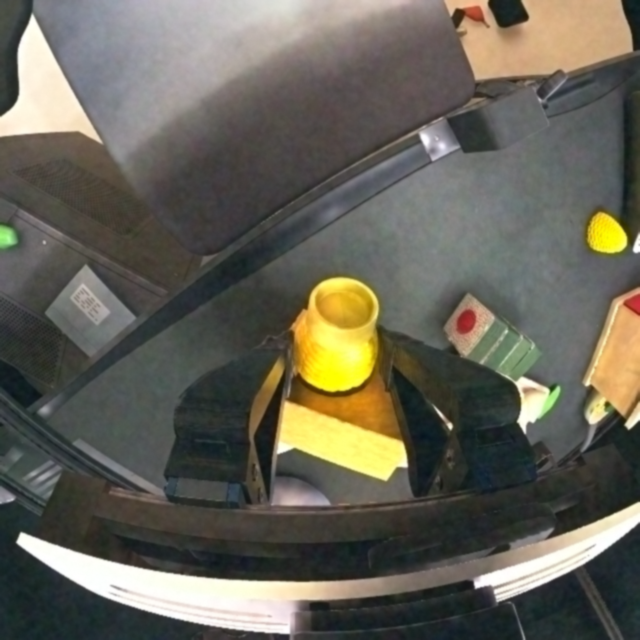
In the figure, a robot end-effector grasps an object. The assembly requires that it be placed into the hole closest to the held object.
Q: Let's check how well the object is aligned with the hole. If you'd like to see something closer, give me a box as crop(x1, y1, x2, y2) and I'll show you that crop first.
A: crop(200, 250, 390, 440)
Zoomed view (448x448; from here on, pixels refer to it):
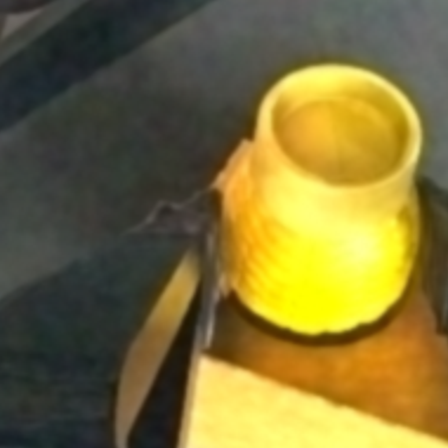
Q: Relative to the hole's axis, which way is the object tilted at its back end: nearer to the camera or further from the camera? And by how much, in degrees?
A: 11° nearer
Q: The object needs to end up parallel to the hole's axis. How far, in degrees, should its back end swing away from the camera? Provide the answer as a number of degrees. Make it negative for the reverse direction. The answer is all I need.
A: 11
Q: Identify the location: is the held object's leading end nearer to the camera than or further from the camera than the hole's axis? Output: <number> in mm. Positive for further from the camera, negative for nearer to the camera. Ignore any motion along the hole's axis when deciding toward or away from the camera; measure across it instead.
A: 0
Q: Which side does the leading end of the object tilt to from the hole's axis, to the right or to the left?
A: left
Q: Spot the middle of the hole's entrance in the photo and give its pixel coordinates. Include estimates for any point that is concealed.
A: (314, 265)
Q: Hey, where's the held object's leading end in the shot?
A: (314, 248)
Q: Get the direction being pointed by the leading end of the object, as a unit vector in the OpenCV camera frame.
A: [-0.07, 0.59, 0.80]
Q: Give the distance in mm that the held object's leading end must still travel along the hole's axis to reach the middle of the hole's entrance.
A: 5 mm
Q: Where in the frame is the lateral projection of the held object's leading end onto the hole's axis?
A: (317, 248)
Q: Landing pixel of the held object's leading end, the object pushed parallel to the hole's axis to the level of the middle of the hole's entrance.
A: (312, 265)
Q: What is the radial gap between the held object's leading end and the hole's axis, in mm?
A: 1
